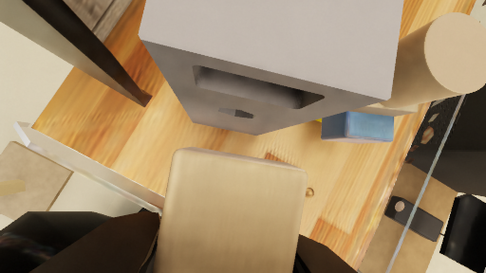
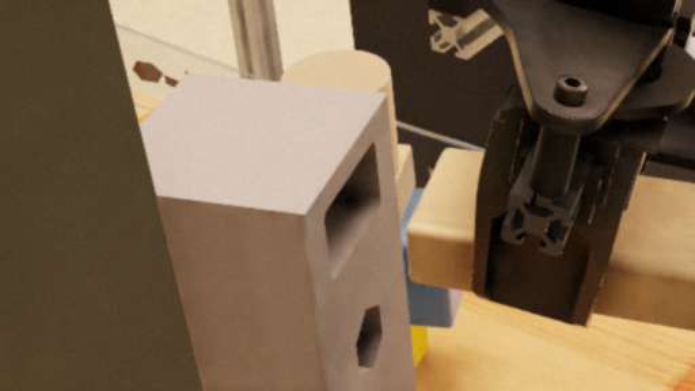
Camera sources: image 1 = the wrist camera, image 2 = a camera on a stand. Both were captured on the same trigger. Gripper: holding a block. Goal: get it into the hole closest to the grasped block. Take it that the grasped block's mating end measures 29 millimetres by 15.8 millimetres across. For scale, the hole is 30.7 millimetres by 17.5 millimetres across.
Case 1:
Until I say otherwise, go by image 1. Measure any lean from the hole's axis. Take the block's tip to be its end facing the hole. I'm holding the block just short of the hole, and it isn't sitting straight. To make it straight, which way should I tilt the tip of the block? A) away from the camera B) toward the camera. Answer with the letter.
A
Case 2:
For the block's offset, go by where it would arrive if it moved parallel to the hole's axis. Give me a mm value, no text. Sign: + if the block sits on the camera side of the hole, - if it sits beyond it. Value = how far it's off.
2.0
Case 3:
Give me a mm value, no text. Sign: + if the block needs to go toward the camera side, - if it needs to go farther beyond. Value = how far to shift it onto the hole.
-2.0
